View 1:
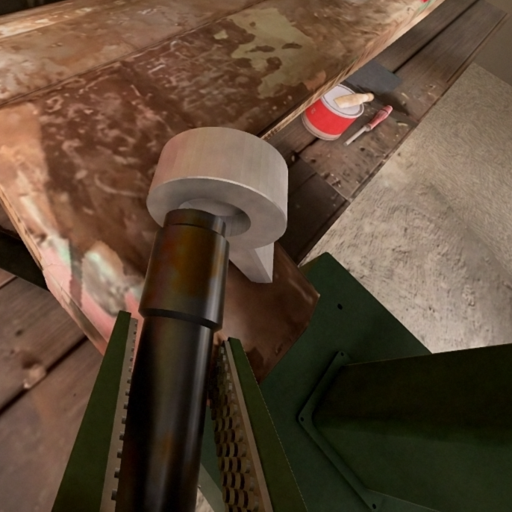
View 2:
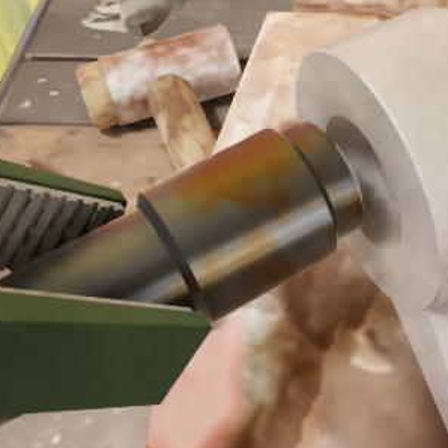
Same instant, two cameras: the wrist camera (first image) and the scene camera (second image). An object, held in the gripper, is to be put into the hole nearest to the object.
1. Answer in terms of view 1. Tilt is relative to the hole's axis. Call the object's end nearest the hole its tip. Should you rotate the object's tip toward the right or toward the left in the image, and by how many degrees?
Toward the right, 2°
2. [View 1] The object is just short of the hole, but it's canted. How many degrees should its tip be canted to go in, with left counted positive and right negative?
-2°
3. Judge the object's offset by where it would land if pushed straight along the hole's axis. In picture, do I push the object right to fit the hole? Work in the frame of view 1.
Yes
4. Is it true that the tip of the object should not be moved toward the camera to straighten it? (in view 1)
Yes
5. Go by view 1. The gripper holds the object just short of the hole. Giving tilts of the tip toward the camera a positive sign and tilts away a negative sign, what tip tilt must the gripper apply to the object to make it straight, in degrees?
-3°
